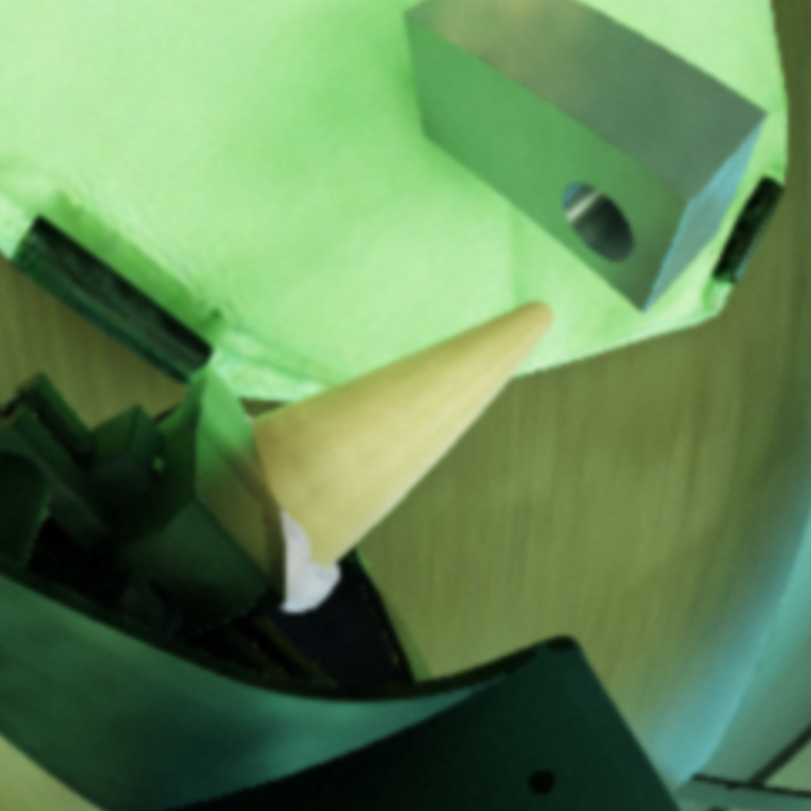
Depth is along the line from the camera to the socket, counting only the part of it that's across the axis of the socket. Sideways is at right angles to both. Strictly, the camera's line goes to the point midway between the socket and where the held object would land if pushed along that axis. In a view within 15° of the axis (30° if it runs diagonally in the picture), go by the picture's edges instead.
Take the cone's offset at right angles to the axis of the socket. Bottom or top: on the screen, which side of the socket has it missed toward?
bottom
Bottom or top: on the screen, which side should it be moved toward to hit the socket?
top
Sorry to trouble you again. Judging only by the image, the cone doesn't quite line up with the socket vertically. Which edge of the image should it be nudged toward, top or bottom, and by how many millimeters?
Top, 5.5 mm
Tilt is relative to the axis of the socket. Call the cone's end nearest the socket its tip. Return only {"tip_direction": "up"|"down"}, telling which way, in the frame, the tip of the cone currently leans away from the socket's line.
{"tip_direction": "down"}
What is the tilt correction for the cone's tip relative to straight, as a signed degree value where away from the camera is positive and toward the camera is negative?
+5.0°
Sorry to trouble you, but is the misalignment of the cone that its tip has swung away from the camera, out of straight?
No
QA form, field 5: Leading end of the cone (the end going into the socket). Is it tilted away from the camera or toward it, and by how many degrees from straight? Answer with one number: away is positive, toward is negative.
-5.0°
